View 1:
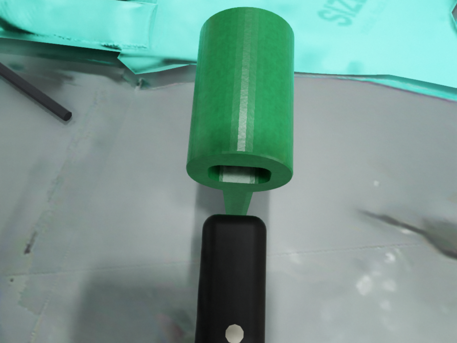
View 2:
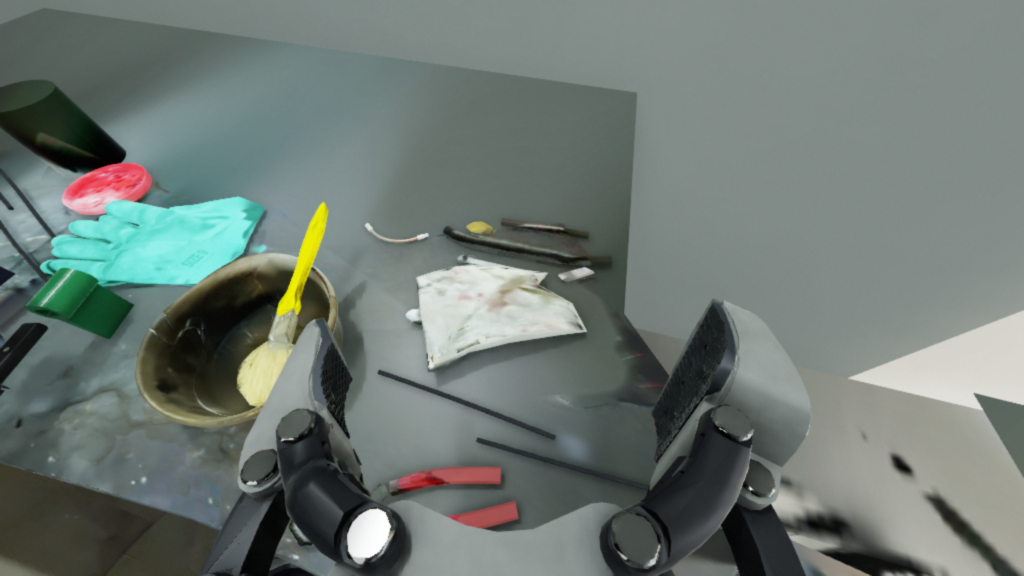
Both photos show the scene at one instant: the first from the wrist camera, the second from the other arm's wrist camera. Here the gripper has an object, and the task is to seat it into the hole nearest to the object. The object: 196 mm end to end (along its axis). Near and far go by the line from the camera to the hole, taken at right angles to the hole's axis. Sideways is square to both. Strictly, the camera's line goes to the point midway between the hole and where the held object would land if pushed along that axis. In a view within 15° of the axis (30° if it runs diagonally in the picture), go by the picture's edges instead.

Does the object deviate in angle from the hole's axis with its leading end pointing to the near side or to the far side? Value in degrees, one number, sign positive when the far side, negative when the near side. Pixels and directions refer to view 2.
1
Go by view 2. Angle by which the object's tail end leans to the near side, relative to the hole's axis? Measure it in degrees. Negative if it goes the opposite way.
1
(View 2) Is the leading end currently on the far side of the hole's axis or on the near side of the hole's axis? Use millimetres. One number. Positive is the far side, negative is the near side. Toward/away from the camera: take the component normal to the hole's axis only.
0.5
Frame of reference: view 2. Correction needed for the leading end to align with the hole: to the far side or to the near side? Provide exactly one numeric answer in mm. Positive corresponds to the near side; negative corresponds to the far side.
0.5
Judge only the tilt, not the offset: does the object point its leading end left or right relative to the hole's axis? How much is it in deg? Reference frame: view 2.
0 degrees
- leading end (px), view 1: (235, 217)
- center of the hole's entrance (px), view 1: (239, 174)
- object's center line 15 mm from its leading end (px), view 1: (232, 273)
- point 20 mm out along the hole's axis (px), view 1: (235, 245)
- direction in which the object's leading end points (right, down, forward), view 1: [0.05, -0.92, 0.38]
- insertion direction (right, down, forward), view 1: [0.06, -0.93, 0.37]
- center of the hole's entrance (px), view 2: (47, 313)
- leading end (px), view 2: (37, 324)
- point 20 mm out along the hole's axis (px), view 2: (32, 330)
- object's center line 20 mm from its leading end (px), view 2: (21, 342)
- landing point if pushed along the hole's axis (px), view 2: (47, 313)
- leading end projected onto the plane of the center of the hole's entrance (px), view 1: (237, 174)
